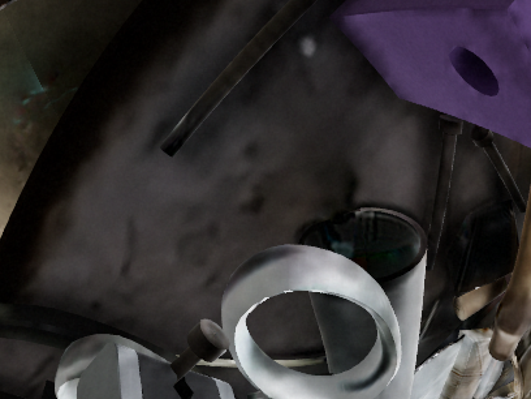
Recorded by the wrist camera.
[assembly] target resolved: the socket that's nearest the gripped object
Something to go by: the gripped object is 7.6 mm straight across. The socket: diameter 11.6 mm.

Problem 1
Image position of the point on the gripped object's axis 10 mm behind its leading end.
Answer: x=184, y=363
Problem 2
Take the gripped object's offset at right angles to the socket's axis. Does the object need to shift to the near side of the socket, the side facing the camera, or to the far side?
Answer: far
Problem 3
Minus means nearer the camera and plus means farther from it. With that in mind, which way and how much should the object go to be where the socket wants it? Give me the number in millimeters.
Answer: +1.9 mm
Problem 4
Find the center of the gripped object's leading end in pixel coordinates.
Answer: x=215, y=334
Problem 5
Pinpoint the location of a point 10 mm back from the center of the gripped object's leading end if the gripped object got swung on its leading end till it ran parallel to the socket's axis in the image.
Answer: x=184, y=363
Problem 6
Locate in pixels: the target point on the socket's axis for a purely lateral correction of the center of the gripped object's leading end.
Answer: x=218, y=331
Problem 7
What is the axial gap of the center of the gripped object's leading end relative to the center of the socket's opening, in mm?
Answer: 70.9
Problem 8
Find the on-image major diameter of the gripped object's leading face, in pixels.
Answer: 39
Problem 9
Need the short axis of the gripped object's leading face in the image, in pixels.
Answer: 18
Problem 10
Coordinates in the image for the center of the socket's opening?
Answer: x=473, y=71
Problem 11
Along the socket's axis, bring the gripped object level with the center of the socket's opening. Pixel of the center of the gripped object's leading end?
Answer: x=475, y=67
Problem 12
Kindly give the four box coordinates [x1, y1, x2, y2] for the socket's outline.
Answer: [448, 46, 499, 96]
